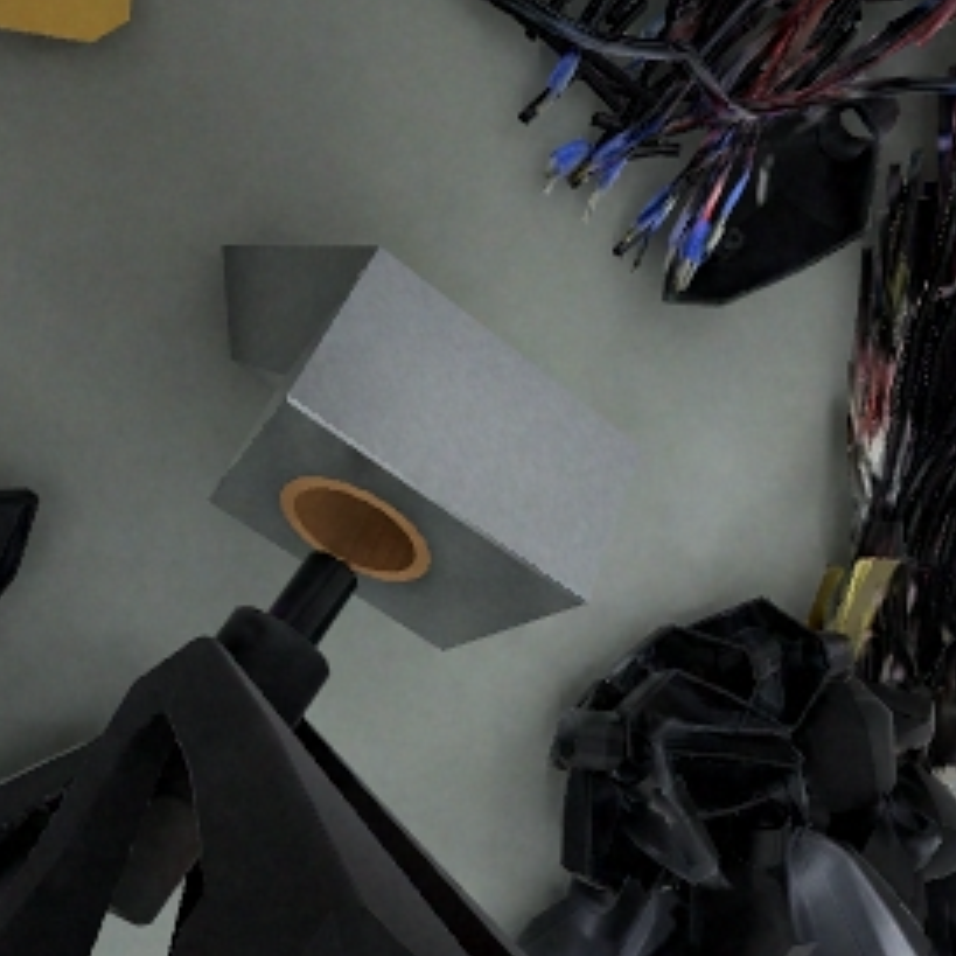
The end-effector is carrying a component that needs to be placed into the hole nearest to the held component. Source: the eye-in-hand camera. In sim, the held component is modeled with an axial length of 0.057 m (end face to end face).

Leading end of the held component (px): x=335, y=566
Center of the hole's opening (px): x=354, y=532
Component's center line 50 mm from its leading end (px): x=135, y=852
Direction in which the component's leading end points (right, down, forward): [0.53, -0.78, 0.35]
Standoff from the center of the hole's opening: 5.6 mm
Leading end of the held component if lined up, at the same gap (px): x=339, y=561
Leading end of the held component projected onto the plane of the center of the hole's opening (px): x=350, y=538

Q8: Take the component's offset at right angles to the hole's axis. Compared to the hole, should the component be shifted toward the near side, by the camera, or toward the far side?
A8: Toward the near side, 2.6 mm.

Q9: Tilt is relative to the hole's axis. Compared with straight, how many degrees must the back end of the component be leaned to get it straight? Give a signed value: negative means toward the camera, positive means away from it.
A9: -6°

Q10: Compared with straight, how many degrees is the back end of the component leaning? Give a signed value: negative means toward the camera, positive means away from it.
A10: +6°
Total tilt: 9°
